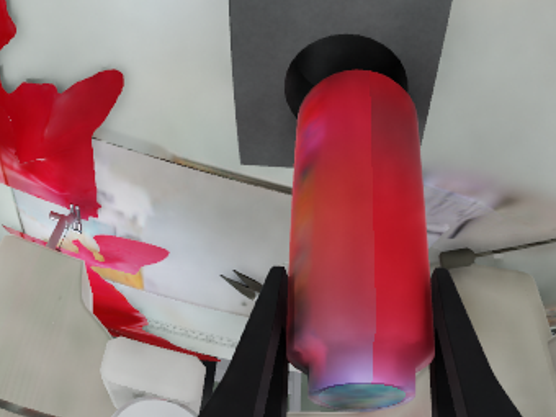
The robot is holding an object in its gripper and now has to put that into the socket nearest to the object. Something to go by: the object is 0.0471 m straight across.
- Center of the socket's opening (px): (346,90)
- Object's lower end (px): (357,117)
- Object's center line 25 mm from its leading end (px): (357,159)
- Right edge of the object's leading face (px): (414,117)
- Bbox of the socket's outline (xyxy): [284, 33, 408, 139]
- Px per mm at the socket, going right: 2.6
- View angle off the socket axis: 32 deg
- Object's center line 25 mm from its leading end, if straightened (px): (358,158)
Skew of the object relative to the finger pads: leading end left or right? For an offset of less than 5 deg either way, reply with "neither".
neither
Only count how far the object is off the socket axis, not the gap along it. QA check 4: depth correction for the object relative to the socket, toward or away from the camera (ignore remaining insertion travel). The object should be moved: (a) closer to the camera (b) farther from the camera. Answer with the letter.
a
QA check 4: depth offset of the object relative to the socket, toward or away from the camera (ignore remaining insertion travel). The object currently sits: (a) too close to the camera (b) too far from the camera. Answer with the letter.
b
